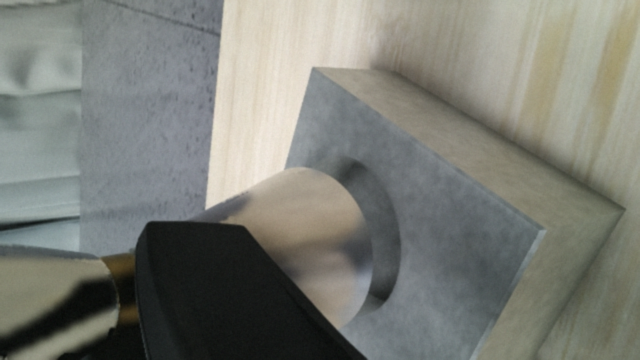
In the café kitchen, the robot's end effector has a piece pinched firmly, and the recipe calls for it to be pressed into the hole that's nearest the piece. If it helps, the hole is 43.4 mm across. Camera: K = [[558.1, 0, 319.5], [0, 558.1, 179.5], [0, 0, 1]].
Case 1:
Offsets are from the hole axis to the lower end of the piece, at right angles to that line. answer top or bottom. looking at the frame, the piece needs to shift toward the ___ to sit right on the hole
top
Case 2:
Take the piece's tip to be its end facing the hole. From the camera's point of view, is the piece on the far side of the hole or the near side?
The near side
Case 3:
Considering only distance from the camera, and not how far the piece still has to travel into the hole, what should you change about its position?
Move it farther from the camera
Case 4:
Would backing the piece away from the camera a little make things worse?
No
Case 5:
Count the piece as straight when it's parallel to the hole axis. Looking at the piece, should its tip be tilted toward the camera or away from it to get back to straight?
toward
